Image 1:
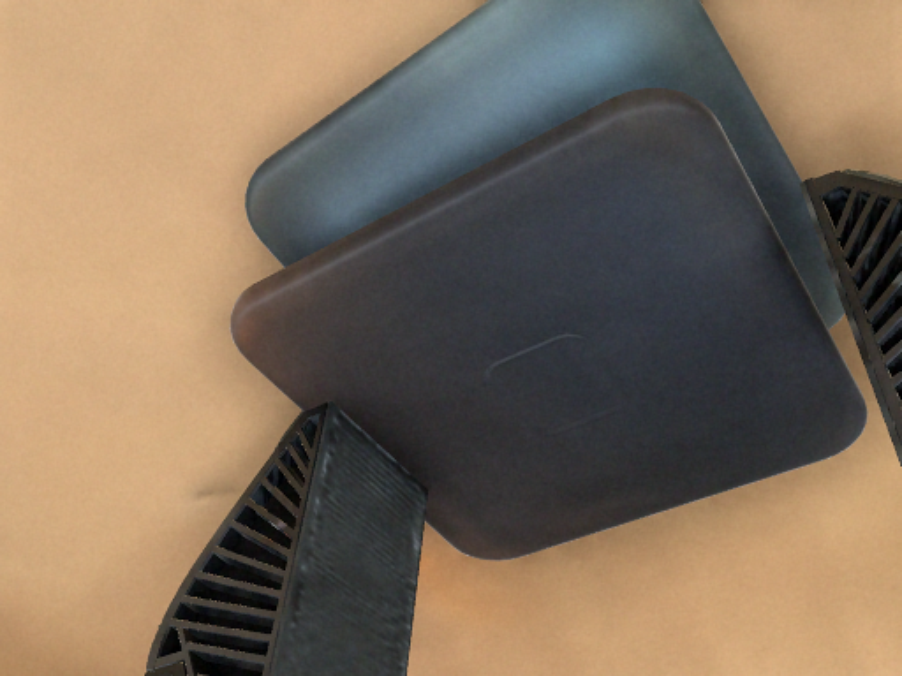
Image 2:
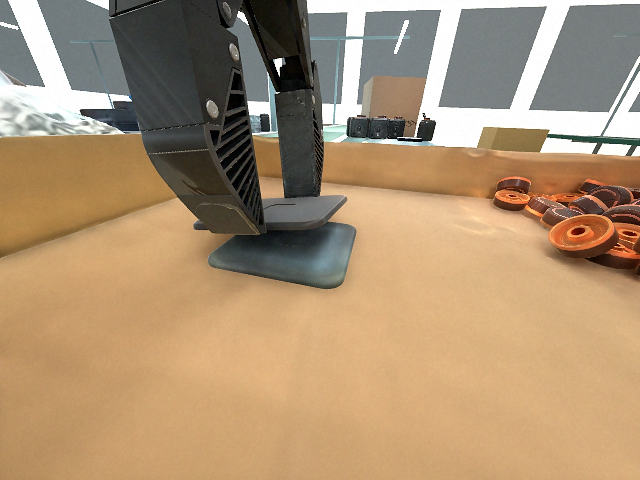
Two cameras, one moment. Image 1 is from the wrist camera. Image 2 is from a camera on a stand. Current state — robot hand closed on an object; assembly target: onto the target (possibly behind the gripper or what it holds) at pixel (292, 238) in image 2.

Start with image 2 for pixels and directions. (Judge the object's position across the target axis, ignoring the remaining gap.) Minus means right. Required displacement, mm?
-6.9 mm
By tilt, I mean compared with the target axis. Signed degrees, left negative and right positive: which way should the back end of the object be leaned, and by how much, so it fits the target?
+6°
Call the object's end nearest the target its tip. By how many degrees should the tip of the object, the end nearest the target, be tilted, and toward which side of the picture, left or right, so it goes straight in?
6° to the left
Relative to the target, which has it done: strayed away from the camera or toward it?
away
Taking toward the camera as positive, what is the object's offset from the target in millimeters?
-9.6 mm
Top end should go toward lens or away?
toward
